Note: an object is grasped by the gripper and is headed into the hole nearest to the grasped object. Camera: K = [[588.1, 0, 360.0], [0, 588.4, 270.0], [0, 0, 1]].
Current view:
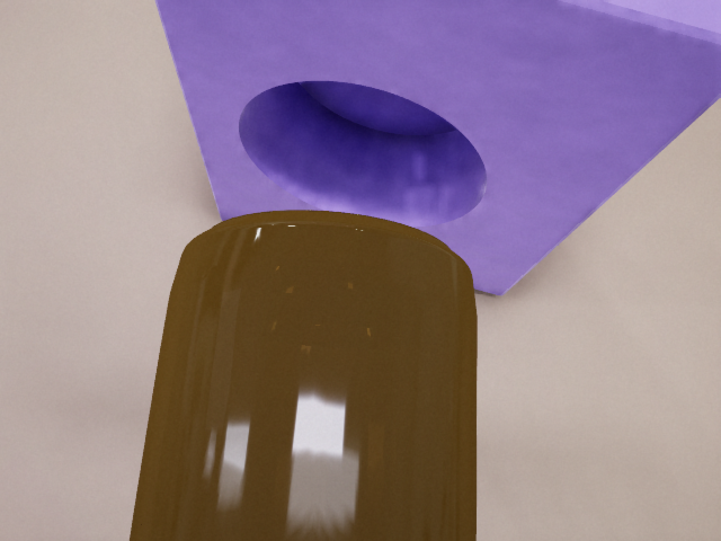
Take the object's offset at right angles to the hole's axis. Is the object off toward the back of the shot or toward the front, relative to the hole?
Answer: Toward the front

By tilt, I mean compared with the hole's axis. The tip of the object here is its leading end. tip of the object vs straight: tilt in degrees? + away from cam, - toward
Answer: -3°

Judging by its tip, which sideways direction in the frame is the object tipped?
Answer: Left

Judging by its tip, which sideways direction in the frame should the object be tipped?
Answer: Right
